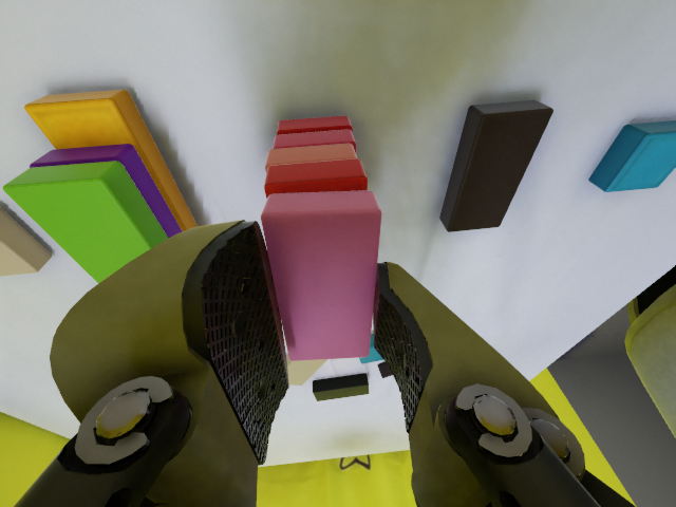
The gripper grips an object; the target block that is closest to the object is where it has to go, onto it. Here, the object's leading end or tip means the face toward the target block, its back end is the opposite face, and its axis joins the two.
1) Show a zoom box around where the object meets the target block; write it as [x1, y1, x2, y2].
[170, 110, 460, 400]
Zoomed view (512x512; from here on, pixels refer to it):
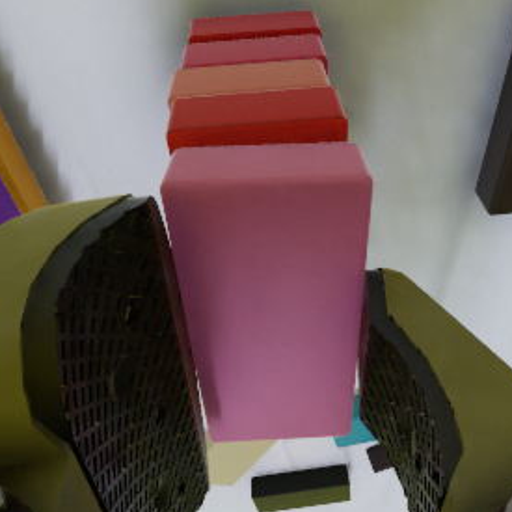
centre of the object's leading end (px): (274, 290)
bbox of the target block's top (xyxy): [161, 117, 351, 352]

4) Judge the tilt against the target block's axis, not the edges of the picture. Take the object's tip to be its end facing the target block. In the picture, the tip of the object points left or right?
right

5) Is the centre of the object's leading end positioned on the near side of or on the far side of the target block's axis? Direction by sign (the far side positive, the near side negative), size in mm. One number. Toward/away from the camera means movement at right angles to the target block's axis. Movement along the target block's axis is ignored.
0.6

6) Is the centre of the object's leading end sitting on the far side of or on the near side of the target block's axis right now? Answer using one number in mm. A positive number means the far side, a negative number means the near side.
0.6

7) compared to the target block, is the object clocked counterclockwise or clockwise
clockwise

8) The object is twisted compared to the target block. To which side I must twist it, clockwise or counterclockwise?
Counterclockwise
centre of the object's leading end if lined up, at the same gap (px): (273, 288)
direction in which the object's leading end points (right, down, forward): [-0.05, -0.59, 0.81]

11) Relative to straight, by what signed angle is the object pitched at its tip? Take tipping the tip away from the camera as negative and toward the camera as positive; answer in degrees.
-8°

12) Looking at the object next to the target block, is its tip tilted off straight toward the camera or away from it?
Its tip is tilted off away from the camera.
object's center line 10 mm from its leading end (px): (275, 327)
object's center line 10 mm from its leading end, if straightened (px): (278, 333)
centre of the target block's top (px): (270, 259)

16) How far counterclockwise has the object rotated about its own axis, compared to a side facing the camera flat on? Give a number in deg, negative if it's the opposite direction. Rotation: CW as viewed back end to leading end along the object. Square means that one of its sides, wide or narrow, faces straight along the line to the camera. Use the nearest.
1
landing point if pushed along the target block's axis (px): (271, 261)
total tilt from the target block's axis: 9°
